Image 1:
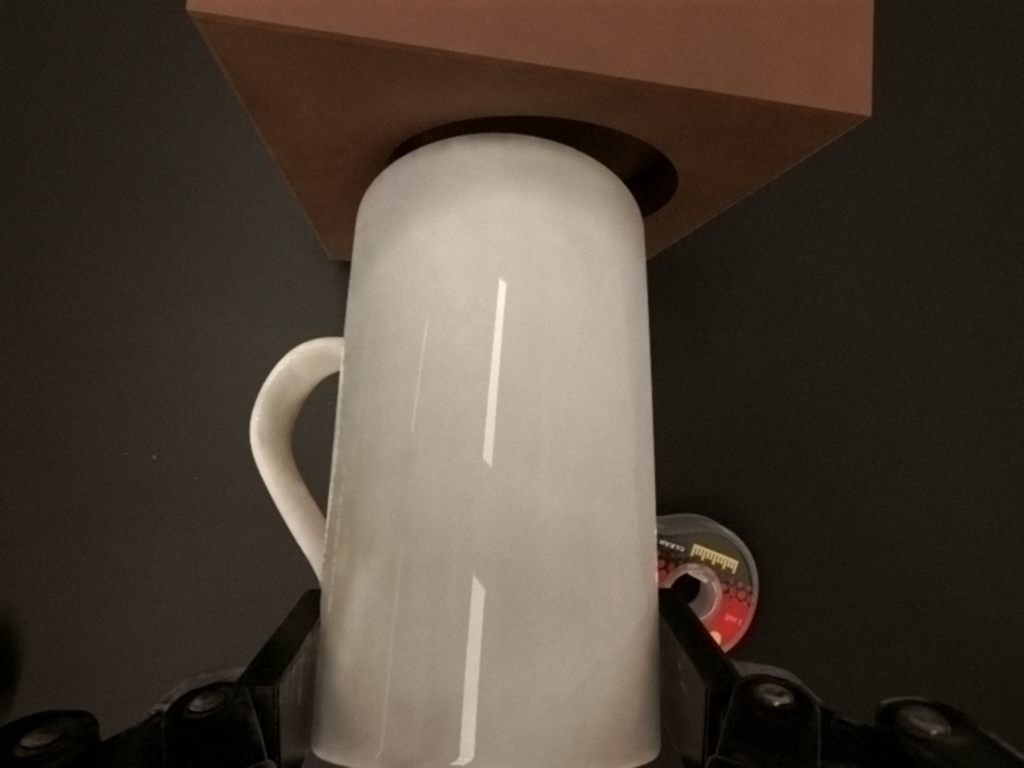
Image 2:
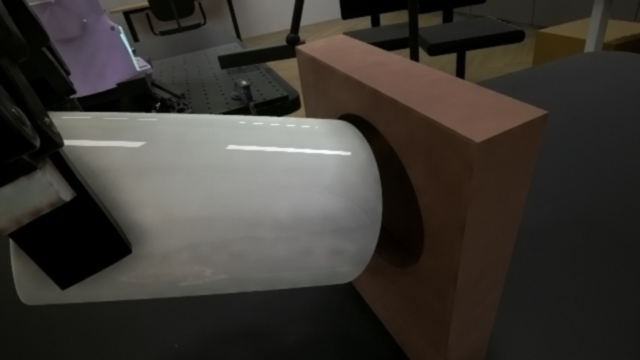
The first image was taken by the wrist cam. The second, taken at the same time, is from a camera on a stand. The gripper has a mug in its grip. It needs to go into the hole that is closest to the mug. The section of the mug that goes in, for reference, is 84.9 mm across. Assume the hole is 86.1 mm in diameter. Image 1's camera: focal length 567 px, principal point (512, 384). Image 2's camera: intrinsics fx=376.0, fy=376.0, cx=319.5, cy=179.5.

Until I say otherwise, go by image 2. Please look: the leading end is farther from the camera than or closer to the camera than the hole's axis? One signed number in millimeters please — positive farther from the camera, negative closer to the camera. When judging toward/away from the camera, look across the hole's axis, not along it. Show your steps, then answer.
Image 2: leading end at (332, 200), hole at (369, 192)
Image 1: leading end at (500, 248), hole at (530, 190)
Let g be the gap along the axis, d the offset away from image 2's camera, and s the offset downward in image 2
s ≈ -3.8 mm
In image 2 it looks 19.4 mm out along the axis: 0.91 g + 0.41 d = 19.4
In image 1 it looks -8.2 mm across the axis (right is positive): -0.85 d + 0.53 s = -8.2
Solving: g = 18.0 mm, d = 7.3 mm
So: 7.3
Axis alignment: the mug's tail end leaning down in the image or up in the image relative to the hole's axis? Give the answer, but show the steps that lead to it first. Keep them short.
Leading end at (332, 200)
50 mm back along its center line: (240, 202)
If it were straight, that would be at (243, 239)
The difference has a component of 33.1 px up in the image
At about 2.1 px/mm, that's 33.1 / 2.1 = 15.8 mm
Its tail end leans asin(15.8 / 50) = 18° that way, so its leading end points down in the image
So: up
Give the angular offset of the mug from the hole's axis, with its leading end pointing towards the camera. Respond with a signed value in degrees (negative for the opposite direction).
-15
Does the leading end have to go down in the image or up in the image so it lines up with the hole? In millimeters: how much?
3.8 mm down
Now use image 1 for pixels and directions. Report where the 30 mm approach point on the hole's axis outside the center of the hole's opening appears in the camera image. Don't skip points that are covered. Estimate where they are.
(525, 288)
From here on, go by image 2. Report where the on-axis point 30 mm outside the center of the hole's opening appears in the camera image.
(319, 214)
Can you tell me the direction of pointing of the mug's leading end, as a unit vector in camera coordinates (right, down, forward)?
[0.87, 0.01, 0.49]
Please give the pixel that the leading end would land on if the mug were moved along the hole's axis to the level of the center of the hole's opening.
(361, 188)
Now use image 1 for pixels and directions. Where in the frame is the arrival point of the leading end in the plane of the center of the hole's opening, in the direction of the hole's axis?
(503, 190)
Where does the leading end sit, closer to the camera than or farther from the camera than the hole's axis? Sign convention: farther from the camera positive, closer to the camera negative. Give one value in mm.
0.9
